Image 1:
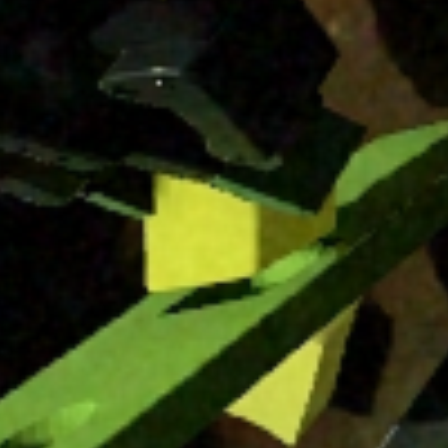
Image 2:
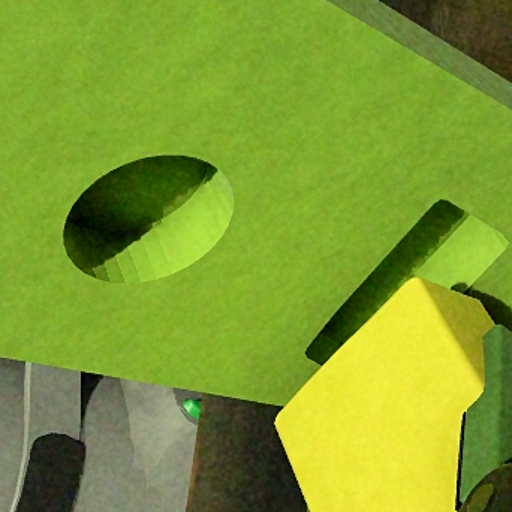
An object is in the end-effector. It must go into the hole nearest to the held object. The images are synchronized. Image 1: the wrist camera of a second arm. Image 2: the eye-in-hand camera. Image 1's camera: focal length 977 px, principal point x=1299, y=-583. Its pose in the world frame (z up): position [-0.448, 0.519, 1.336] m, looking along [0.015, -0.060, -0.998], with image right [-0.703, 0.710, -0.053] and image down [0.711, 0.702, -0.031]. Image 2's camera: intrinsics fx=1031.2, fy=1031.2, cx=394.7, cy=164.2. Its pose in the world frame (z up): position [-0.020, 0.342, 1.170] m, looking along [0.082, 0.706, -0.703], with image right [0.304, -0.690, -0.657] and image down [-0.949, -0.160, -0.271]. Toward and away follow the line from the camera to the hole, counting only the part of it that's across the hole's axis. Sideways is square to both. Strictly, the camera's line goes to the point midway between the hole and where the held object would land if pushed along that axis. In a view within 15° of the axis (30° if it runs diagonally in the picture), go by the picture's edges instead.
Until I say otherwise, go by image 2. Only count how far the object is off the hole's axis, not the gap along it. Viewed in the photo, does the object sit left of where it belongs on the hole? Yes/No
Yes

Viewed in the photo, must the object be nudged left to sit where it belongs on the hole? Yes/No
No

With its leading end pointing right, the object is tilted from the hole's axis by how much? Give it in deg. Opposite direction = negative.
0

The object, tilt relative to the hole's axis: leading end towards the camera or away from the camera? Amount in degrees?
5° towards
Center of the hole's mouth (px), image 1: x=256, y=274
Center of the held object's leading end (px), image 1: x=246, y=260
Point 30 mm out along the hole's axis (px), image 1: x=238, y=177
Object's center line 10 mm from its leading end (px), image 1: x=244, y=225
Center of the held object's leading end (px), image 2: x=370, y=361
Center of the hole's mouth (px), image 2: x=402, y=300
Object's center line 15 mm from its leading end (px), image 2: x=414, y=440
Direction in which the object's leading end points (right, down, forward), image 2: [-0.45, -0.68, 0.58]
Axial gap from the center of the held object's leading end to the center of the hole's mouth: 9 mm
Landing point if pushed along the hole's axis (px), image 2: x=349, y=321
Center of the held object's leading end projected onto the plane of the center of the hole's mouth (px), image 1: x=251, y=288
